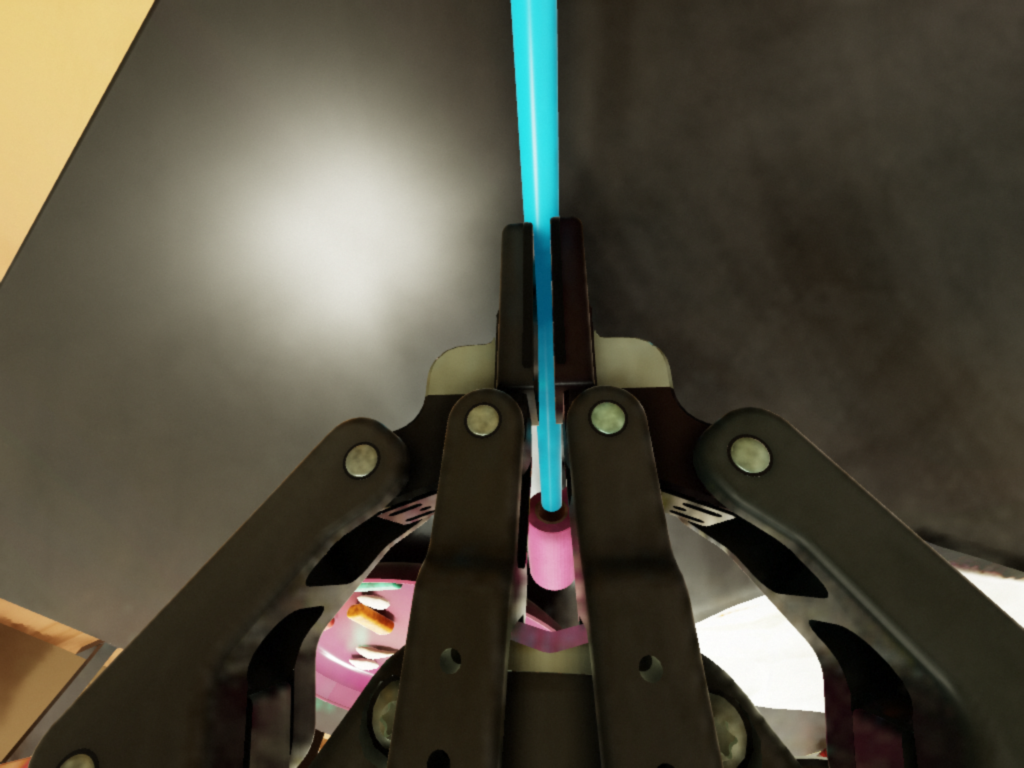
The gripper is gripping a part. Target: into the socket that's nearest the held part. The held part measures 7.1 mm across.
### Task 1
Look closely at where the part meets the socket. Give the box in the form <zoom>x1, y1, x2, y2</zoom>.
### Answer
<zoom>500, 440, 610, 550</zoom>
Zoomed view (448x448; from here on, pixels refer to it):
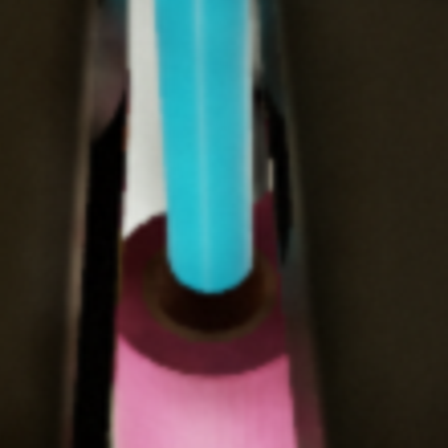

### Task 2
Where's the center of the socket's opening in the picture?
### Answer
(209, 285)

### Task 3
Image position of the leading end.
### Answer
(210, 258)

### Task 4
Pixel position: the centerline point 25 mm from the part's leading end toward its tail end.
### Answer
(203, 64)

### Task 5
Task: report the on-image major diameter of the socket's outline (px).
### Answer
114 px

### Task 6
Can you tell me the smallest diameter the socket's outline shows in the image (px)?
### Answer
92 px

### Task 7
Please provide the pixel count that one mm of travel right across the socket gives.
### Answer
11.4

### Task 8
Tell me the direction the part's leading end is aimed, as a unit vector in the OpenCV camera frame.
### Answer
[0.08, 0.78, 0.62]

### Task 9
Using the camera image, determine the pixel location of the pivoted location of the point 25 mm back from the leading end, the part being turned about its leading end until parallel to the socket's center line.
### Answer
(203, 46)

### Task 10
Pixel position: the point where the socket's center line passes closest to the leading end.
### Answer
(208, 257)

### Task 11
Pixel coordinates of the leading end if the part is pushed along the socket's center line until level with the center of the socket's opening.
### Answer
(211, 287)

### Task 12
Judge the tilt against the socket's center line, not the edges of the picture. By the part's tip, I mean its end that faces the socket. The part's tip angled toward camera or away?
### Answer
away

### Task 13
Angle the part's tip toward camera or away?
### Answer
toward

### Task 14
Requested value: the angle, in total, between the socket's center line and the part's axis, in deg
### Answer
5 degrees
